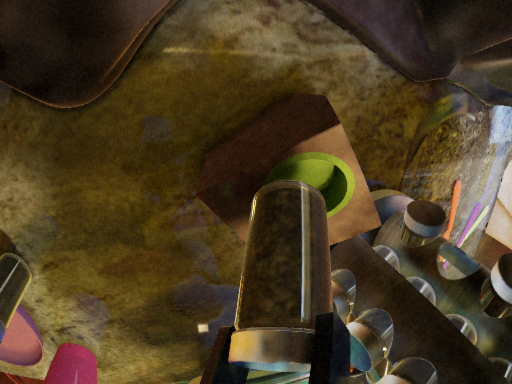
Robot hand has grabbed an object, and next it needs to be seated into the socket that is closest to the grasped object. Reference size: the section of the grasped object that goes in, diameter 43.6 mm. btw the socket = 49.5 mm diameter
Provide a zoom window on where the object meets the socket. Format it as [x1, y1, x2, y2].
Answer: [120, 84, 420, 384]
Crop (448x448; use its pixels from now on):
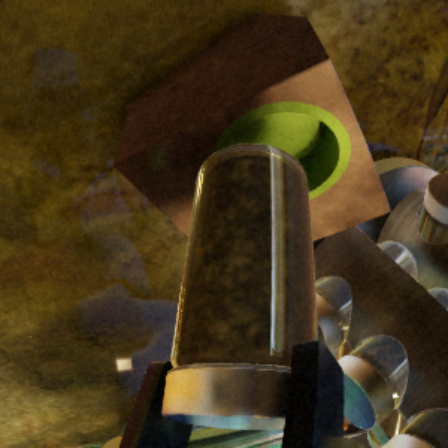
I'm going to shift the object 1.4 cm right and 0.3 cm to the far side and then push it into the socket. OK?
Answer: No. Tilt the object's rear end 5 deg right and 4 deg to the near side, pivoting on its leading end. Then make that move, and slide it straight in.
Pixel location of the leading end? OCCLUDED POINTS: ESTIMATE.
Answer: (252, 179)
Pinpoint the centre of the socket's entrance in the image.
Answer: (282, 160)
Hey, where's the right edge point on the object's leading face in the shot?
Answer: (305, 175)
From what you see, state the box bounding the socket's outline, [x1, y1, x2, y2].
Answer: [224, 112, 339, 199]
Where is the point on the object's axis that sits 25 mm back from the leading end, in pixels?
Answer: (250, 232)
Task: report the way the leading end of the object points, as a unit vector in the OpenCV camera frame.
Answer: [0.10, -0.72, 0.68]
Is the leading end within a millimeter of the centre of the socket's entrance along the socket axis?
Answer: No
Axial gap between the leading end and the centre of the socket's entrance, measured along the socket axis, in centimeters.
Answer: 1.2 cm
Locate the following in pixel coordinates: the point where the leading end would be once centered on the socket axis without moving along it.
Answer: (286, 179)
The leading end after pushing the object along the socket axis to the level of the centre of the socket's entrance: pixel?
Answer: (250, 159)
